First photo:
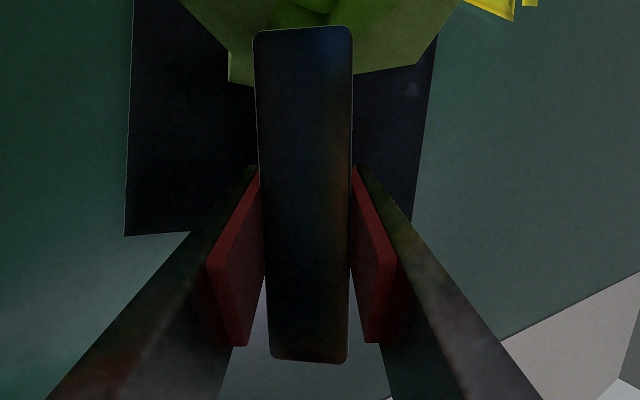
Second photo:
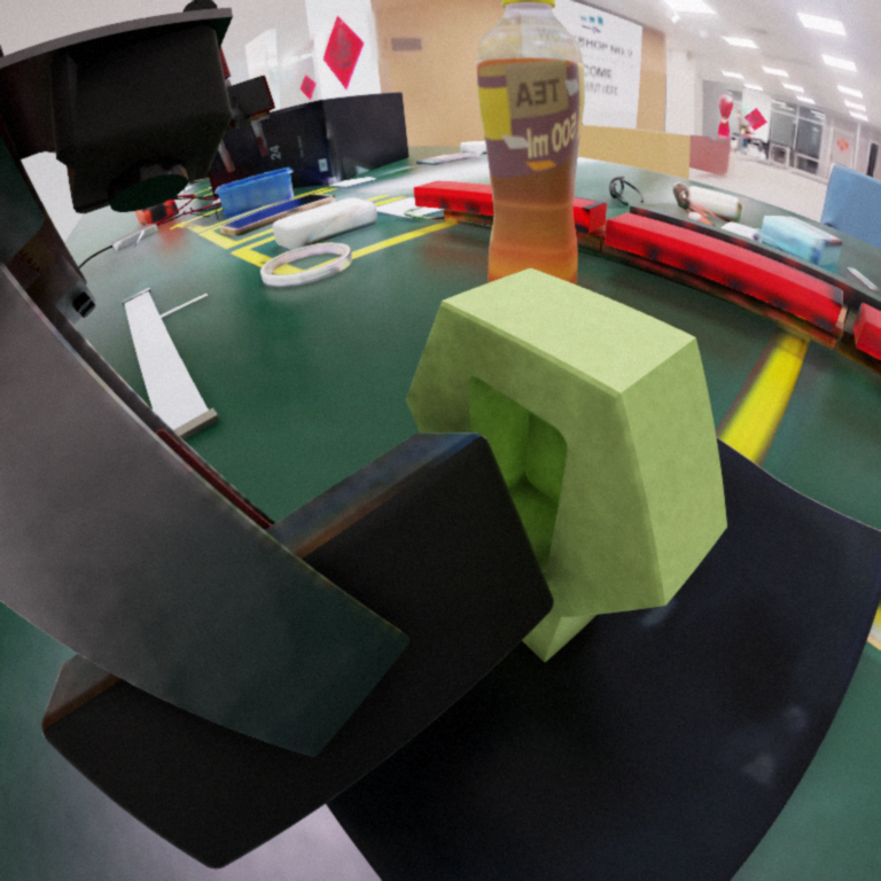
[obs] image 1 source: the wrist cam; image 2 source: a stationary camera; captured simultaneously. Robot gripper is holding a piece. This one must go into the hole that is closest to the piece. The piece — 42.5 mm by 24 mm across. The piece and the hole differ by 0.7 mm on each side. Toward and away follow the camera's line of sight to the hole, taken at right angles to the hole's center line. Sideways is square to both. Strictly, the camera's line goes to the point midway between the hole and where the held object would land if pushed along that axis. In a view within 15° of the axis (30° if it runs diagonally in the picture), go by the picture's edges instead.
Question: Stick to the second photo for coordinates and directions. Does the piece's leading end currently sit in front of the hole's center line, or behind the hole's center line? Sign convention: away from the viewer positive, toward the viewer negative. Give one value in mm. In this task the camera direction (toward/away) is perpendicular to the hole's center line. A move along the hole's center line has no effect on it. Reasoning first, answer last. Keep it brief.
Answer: The second photo: leading end at x=490, y=518, hole at x=511, y=484
The first photo: leading end at x=313, y=61, hole at x=315, y=29
Let g be the gap along the axis, d the offset away from the second photo's camera, and s the offset downward in the second photo
s ≈ 3.2 mm
In the second photo it looks 7.3 mm out along the axis: 0.88 g + 0.48 d - 0.01 s = 7.3
In the first photo it looks 0.0 mm across the axis (right is positive): -0.79 d + 0.62 s = 0.0
Solving: g = 7.0 mm, d = 2.5 mm
Answer: 2.5
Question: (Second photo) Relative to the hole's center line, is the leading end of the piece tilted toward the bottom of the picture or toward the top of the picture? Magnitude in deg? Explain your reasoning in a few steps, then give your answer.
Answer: Leading end at x=490, y=518
50 mm back along its center line: x=288, y=672
If it were straight, that would be at x=278, y=656
The difference has a component of 18.6 px toward the bottom of the picture
At about 5.6 px/mm, that's 18.6 / 5.6 = 3.3 mm
Its rear end leans asin(3.3 / 50) = 4° that way, so its leading end points toward the top of the picture
Answer: Up, 4°
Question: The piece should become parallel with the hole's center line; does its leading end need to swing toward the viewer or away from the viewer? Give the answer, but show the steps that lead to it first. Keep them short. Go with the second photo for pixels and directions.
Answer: If it were straight, the piece would be seen about 66° from end-on
It's seen about 63° from end-on
Its rear end leans 66 - 63 = 3° toward the viewer, so its leading end points away from the viewer
Answer: Toward
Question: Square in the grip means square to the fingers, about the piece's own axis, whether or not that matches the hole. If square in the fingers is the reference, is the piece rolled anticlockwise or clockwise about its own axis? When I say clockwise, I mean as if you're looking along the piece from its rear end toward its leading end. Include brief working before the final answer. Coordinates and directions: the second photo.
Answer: Across its leading end, its midline runs from x=450, y=429 to x=523, y=591
Square in the fingers, that would run from x=459, y=429 to x=514, y=587
So it's rolled about 8° anticlockwise
Answer: Anticlockwise
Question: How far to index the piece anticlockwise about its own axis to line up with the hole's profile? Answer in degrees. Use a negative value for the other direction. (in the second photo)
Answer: -31
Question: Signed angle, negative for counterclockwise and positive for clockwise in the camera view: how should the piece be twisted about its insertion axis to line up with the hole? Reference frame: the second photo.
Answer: 31°
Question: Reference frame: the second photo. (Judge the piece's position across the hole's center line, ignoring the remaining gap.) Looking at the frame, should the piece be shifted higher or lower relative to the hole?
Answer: Higher
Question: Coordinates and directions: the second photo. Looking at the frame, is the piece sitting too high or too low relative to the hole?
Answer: Too low
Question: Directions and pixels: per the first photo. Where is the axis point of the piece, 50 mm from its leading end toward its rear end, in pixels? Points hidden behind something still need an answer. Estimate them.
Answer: x=315, y=217
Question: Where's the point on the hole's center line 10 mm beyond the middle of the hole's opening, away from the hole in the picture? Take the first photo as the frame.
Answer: x=312, y=66
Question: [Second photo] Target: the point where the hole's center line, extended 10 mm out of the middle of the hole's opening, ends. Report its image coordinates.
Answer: x=474, y=509
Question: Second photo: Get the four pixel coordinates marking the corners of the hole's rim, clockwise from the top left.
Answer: x=467, y=371, x=569, y=436, x=544, y=577, x=474, y=514
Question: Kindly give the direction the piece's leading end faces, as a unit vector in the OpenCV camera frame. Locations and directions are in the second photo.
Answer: [0.74, -0.49, 0.47]
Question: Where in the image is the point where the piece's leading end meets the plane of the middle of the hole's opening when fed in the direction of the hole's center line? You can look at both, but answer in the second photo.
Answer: x=515, y=500
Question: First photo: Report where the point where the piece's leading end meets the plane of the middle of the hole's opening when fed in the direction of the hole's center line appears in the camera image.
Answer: x=314, y=37
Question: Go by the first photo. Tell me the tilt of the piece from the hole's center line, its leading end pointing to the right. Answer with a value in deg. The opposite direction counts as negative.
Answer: -5
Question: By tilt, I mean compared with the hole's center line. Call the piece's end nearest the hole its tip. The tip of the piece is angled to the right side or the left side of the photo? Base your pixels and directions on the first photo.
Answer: It is angled to the left side.
